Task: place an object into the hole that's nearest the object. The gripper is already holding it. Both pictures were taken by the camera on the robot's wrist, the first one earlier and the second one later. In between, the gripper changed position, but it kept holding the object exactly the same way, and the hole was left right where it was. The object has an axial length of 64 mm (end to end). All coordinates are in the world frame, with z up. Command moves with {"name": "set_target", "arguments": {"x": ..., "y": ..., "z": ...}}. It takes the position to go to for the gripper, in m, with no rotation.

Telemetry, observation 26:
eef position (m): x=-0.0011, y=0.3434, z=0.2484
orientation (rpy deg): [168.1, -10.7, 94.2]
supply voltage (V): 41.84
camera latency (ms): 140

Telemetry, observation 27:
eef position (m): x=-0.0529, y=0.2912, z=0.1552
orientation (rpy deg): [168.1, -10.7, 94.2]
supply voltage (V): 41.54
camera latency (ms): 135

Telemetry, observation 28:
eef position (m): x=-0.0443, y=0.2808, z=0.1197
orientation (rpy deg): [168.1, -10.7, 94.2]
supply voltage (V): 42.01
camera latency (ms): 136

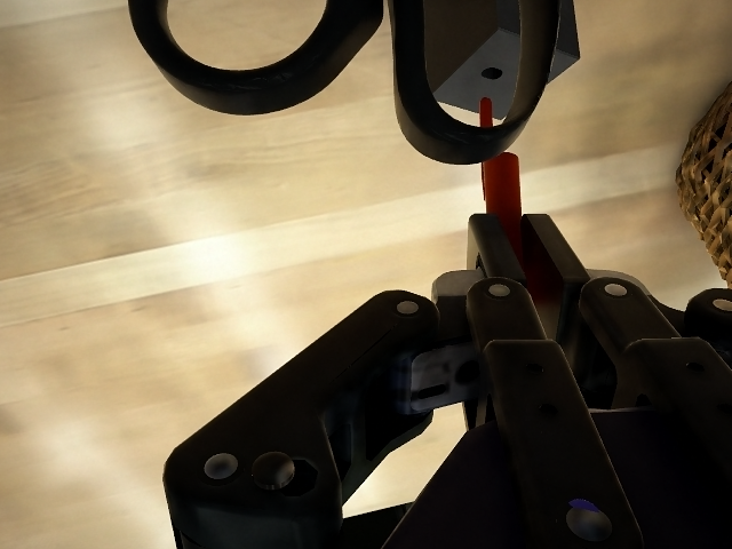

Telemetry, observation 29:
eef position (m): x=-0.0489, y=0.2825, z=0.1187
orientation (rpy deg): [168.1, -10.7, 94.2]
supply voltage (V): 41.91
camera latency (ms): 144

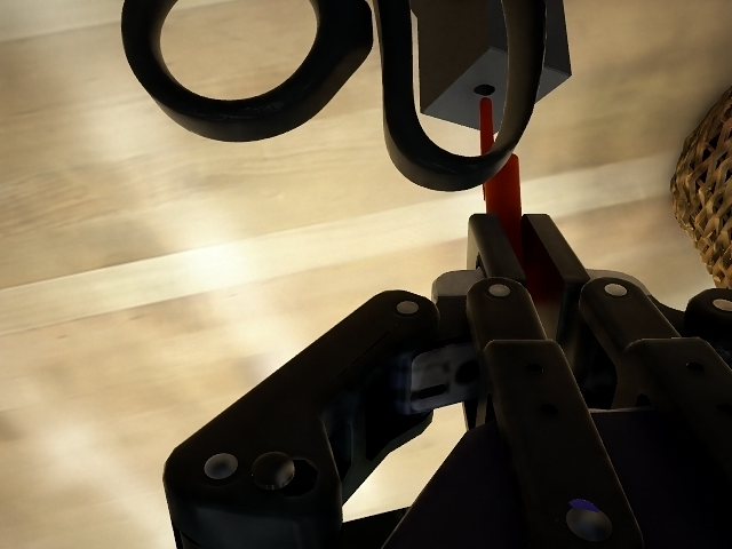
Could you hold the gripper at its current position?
{"name": "set_target", "arguments": {"x": -0.0489, "y": 0.2825, "z": 0.1187}}
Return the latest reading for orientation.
[168.1, -10.7, 94.2]
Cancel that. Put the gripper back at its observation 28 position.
{"name": "set_target", "arguments": {"x": -0.0443, "y": 0.2808, "z": 0.1197}}
